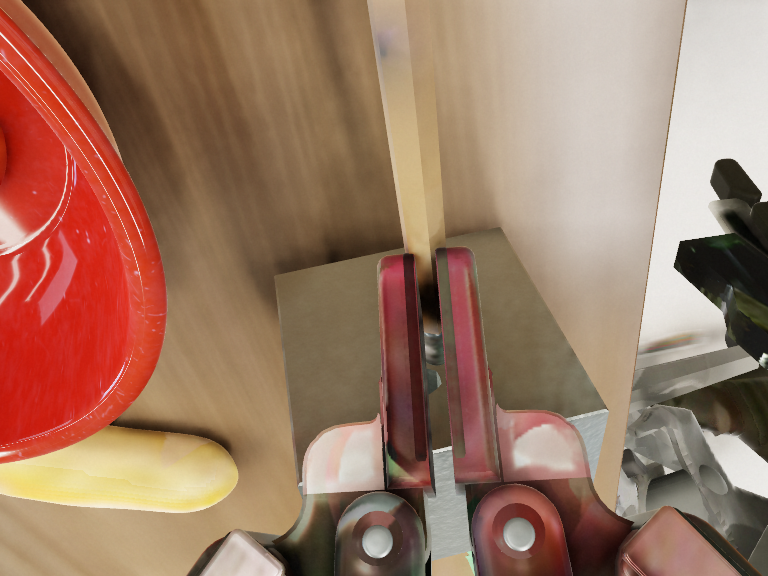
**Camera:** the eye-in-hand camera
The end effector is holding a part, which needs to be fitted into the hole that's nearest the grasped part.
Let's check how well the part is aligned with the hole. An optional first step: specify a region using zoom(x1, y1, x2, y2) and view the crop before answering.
zoom(360, 230, 570, 440)
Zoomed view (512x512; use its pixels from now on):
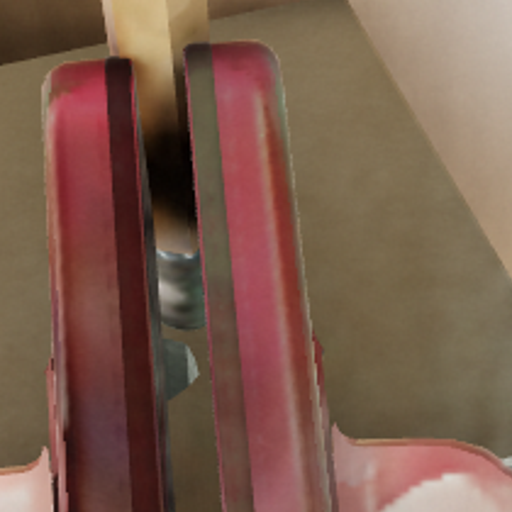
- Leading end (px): [187, 301]
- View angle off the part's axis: 31.0°
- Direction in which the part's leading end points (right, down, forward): [0.12, 0.60, 0.79]
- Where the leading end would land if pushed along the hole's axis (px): [193, 383]
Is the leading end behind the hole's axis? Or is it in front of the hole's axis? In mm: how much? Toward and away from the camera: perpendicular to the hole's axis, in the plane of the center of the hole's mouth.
In front, 2 mm
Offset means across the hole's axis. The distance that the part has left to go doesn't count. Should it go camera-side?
No.
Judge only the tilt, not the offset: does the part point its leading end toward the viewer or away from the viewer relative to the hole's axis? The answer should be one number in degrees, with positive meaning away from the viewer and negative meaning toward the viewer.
+10.4
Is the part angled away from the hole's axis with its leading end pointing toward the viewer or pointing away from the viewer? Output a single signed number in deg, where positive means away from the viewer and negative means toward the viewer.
+10.4
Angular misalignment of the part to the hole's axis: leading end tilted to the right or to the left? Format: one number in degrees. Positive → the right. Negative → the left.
+1.1
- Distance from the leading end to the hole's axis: 4 mm
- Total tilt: 10.5°
